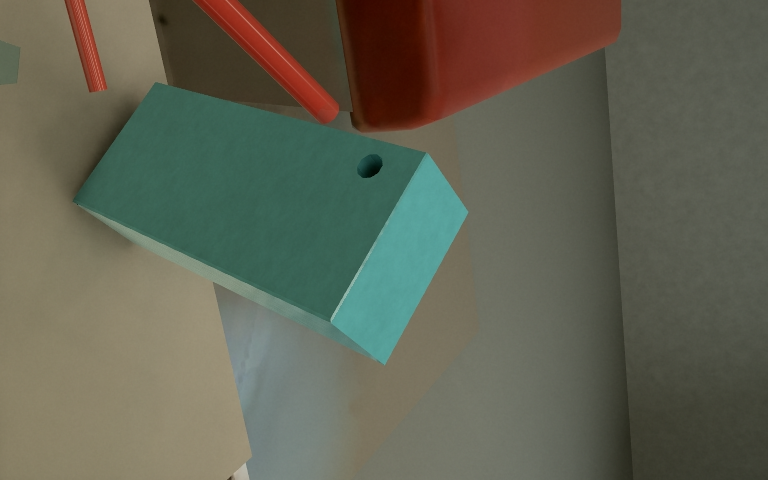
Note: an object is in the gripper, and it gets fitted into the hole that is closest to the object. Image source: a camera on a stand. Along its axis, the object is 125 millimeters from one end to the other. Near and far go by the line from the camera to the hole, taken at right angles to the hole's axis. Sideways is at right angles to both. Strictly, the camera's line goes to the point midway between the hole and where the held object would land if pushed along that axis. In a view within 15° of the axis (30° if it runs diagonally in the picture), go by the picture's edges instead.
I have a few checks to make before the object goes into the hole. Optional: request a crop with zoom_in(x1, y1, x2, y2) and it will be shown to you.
zoom_in(250, 0, 520, 270)
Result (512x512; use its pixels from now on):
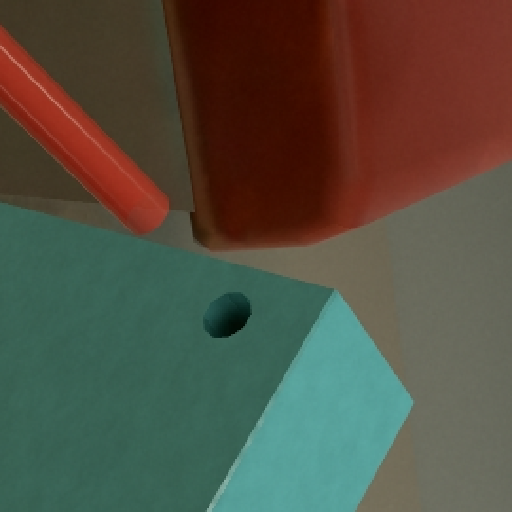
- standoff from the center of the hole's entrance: 27.0 mm

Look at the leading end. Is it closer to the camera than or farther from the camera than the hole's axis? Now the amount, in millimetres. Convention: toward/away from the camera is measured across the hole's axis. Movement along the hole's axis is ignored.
closer, 6.8 mm

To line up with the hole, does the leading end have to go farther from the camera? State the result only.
yes
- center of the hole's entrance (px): [227, 314]
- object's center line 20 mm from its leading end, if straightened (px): [48, 91]

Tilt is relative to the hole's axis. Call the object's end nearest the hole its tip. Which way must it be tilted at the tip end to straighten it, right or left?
left

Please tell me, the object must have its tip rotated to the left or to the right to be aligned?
To the left.
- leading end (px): [148, 213]
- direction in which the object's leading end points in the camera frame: [0.51, 0.43, 0.74]
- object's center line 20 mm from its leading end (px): [32, 98]

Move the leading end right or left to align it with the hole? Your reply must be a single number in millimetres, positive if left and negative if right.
0.3
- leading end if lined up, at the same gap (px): [120, 183]
